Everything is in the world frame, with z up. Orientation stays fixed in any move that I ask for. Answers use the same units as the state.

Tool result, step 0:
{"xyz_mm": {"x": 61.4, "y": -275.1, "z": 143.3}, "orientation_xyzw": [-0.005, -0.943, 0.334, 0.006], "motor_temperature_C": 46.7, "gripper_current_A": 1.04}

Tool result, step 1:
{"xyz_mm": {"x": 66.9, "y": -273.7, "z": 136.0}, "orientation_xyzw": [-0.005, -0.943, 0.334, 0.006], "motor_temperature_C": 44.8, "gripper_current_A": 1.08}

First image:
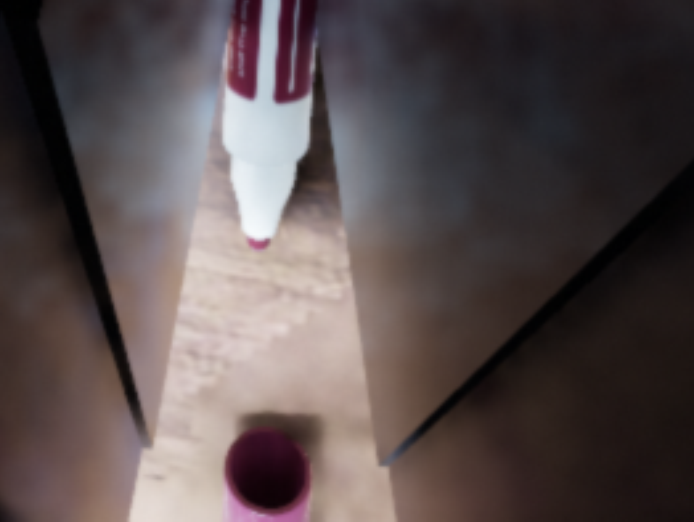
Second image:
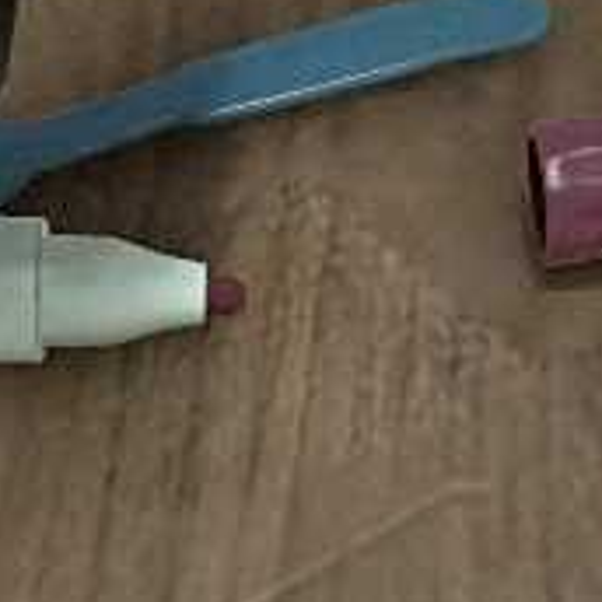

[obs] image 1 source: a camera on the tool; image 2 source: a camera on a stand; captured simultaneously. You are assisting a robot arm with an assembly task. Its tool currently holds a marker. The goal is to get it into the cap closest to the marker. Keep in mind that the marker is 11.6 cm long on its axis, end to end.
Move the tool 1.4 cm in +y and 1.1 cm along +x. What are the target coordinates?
{"x": 77.9, "y": -259.7, "z": 136.0}
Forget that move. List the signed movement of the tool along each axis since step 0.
{"x": 5.5, "y": 1.4, "z": -7.3}
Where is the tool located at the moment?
{"x": 66.9, "y": -273.7, "z": 136.0}
